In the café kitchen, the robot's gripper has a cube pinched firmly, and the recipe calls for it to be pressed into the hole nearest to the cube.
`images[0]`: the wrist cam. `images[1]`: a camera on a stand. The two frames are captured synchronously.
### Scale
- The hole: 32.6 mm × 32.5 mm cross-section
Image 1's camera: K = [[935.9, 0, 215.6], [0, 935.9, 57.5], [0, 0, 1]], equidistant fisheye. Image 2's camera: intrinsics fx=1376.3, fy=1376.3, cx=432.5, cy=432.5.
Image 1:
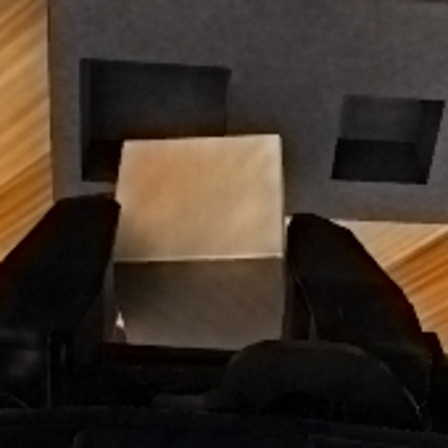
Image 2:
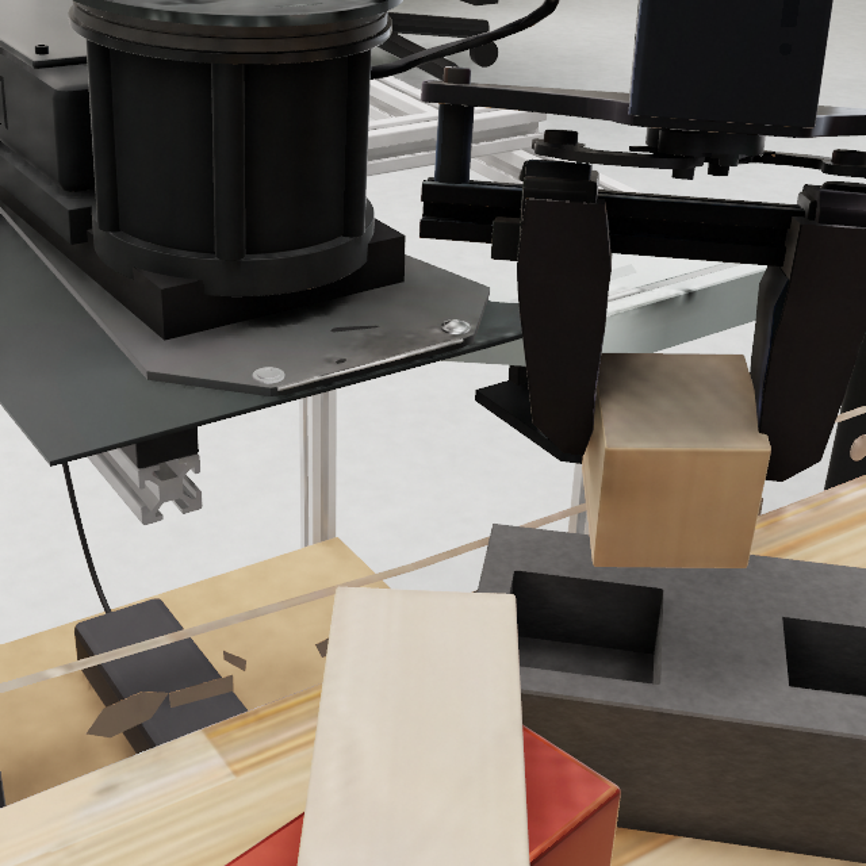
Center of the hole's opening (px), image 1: [152, 127]
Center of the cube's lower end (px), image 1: [208, 190]
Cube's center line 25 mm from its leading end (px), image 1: [203, 291]
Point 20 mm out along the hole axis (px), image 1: [145, 180]
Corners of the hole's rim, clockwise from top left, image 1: [79, 57], [231, 67], [220, 190], [80, 180]
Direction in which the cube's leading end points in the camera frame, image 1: [0.03, -0.62, 0.79]
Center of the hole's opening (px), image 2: [583, 624]
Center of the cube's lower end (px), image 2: [661, 517]
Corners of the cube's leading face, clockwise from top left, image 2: [581, 468], [723, 469], [747, 570], [592, 568]
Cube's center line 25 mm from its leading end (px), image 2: [675, 418]
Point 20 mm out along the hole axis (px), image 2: [592, 544]
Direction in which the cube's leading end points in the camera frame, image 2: [0.00, 0.78, 0.63]
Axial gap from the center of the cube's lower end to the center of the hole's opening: 26.3 mm
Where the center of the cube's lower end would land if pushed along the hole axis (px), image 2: [646, 623]
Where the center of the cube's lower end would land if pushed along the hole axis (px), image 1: [211, 119]

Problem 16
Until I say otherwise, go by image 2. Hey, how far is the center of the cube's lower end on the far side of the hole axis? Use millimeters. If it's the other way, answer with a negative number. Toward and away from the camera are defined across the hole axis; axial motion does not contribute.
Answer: 3.4

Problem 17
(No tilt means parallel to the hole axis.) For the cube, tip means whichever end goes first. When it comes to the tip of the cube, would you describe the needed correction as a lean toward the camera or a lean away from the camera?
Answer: Toward

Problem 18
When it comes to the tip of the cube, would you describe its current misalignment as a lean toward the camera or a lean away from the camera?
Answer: Away

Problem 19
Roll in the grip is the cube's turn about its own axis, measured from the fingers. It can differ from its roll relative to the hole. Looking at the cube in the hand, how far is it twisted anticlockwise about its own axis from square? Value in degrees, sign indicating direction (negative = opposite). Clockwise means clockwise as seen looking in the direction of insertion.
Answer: 8

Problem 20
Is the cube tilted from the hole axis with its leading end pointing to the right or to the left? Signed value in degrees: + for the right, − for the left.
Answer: 0

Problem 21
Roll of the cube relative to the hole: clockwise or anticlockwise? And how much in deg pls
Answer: Anticlockwise, 9°

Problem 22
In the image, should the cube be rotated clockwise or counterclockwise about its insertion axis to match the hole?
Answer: clockwise
